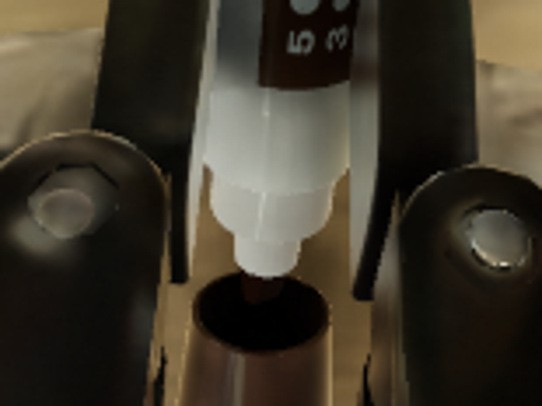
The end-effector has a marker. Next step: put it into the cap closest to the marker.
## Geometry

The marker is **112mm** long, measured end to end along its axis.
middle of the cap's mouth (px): (261, 309)
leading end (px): (264, 302)
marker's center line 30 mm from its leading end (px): (286, 66)
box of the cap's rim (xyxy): [197, 272, 325, 350]
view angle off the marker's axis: 48 deg
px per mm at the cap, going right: 9.2
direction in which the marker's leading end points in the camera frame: [-0.09, 0.88, 0.46]
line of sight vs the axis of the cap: 54 deg
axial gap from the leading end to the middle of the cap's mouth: 1 mm
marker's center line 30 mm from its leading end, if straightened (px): (285, 51)
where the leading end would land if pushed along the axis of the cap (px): (264, 312)

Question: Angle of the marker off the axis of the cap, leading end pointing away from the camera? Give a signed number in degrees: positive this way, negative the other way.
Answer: 6

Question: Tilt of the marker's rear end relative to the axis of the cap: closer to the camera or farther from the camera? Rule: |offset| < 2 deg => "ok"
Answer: closer

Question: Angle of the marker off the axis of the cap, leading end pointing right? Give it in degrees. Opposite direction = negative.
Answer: 0

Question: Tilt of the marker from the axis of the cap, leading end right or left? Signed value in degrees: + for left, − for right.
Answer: 0
